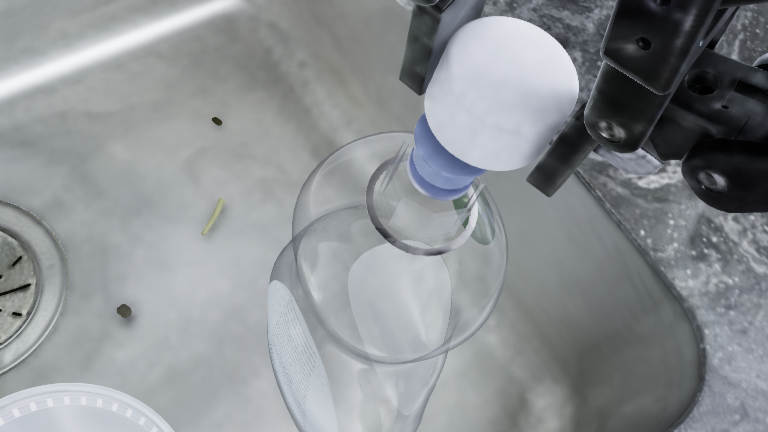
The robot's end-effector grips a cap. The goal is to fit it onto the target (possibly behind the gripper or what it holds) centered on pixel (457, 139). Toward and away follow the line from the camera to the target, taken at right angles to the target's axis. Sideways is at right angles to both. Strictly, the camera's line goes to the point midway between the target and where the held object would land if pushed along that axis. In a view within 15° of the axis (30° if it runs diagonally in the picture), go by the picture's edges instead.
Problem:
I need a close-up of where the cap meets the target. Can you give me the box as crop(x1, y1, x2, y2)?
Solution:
crop(360, 0, 590, 230)
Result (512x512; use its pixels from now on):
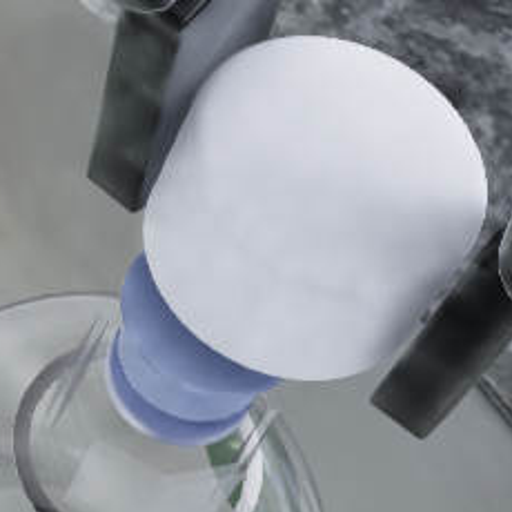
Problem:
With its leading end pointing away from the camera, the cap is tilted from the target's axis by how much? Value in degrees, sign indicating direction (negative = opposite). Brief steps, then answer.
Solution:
Leading end at (285, 253)
10 mm back along its center line: (317, 199)
If it were straight, that would be at (316, 199)
The difference has a component of 0.9 px away from the camera
At about 7.5 px/mm, that's 0.9 / 7.5 = 0.1 mm
Its back end leans asin(0.1 / 10) = 1° that way, so its leading end points towards the camera
Answer: -1
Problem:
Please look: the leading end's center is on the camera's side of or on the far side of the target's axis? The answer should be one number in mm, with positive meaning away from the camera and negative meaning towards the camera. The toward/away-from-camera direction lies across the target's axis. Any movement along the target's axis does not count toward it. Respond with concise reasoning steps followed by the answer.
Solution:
Leading end at (285, 253), target at (216, 309)
Gap along the axis ≈ 1.7 mm
Pushed straight on, it lands at (280, 262)
Its miss has a component of 72.8 px away from the camera
Scale that way ≈ 7.44 px/mm
Offset = 72.8 / 7.44 = 9.8 mm
Answer: +9.8
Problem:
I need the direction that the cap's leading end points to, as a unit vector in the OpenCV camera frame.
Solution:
[-0.20, 0.44, 0.88]
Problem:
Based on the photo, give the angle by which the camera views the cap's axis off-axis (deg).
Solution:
40
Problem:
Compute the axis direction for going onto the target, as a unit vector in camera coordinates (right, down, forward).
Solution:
[-0.20, 0.43, 0.88]
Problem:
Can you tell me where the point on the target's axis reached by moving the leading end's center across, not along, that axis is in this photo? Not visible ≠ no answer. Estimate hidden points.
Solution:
(220, 301)
